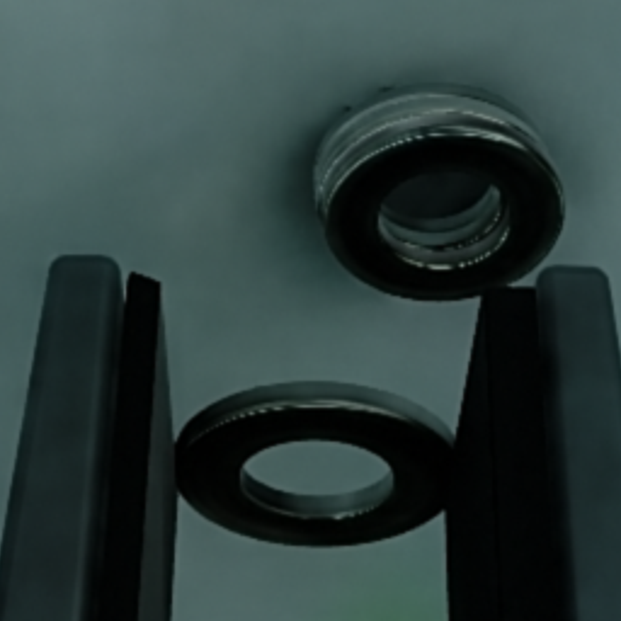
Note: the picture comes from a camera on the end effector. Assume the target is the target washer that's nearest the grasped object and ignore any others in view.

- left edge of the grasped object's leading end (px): [175, 458]
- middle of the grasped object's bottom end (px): [316, 456]
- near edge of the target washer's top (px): [442, 128]
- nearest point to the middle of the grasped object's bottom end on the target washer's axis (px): [464, 492]
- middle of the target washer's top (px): [443, 221]
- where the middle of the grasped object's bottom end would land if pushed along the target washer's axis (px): [315, 185]

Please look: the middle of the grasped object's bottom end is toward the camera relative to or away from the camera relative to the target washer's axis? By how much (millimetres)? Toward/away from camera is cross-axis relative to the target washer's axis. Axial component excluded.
4.5 mm toward

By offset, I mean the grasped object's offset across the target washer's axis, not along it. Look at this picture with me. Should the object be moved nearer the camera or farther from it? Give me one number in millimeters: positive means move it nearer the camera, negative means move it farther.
-4.5 mm

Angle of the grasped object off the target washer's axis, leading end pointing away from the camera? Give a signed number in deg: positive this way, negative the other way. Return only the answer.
-9

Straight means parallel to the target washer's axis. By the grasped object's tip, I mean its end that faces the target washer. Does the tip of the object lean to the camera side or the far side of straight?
It leans to the camera side, by 9°.
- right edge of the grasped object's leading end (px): [460, 454]
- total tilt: 9 deg
